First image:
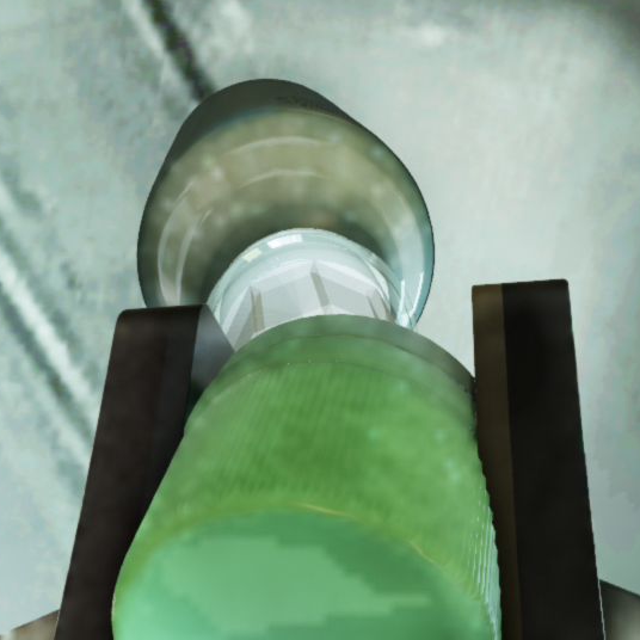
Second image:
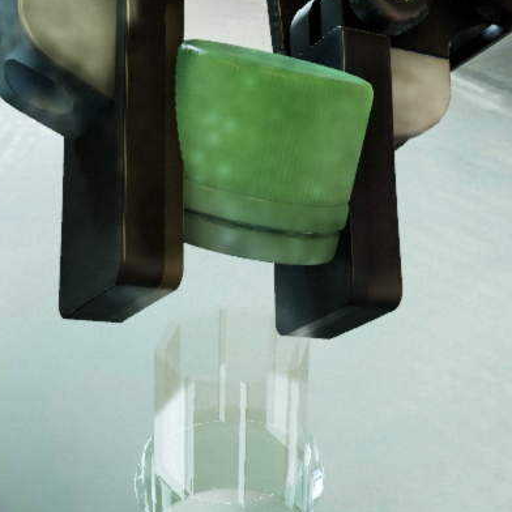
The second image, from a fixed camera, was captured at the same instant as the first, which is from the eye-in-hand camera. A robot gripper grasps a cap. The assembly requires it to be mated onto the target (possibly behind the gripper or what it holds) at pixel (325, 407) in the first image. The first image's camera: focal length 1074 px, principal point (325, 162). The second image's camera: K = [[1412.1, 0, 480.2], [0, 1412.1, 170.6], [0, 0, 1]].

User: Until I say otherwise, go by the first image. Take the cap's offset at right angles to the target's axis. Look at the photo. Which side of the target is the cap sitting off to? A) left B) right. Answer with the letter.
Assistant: B

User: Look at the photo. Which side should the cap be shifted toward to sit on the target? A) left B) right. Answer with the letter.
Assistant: A

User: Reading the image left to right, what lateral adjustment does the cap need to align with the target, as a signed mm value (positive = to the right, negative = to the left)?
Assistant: -1.2 mm

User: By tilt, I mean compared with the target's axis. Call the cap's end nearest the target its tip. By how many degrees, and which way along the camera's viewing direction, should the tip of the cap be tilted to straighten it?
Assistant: 9° away from the camera

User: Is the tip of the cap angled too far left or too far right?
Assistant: Too far right

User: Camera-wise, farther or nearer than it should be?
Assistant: Nearer
